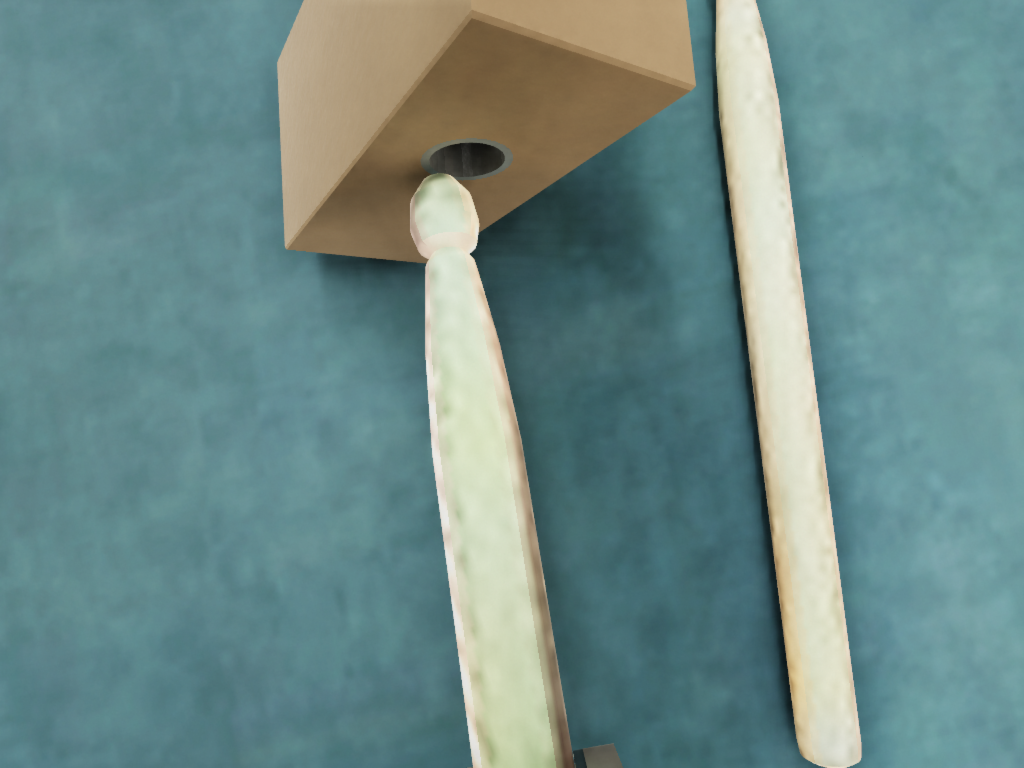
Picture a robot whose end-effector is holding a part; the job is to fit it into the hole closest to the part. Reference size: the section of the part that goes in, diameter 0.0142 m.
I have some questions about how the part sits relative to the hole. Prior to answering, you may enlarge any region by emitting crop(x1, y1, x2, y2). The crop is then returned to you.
crop(270, 110, 580, 420)
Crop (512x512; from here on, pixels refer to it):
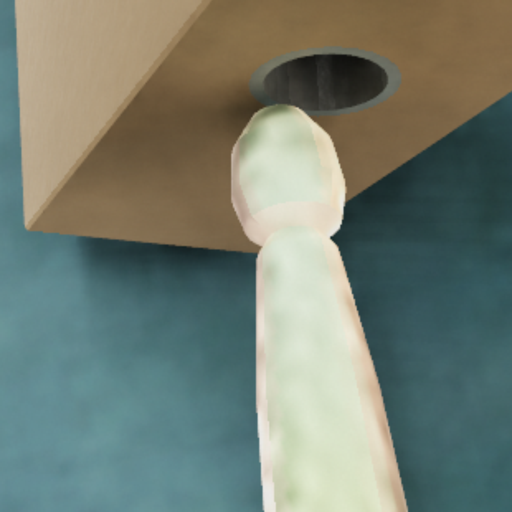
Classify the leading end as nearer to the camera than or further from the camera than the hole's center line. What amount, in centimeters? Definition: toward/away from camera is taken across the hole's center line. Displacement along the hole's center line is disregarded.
Further, 0.3 cm
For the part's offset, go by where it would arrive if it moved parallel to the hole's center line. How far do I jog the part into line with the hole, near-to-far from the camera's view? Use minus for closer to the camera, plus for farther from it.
-3 mm
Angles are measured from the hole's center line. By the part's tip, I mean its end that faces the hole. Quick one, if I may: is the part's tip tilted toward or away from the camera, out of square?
Away
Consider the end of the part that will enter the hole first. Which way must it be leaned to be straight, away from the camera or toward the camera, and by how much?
Toward the camera, 10°
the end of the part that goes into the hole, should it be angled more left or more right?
right
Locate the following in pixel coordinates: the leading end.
[276, 109]
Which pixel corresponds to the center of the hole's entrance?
[325, 83]
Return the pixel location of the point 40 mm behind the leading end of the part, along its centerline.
[321, 413]
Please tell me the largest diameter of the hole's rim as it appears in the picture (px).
126 px
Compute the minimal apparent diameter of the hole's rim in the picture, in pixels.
57 px
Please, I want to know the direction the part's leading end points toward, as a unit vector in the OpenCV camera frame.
[-0.16, -0.95, 0.27]
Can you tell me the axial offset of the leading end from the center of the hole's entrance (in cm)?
0.1 cm
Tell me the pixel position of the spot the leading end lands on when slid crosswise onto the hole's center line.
[326, 95]
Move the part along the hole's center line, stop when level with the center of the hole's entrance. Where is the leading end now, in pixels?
[275, 98]
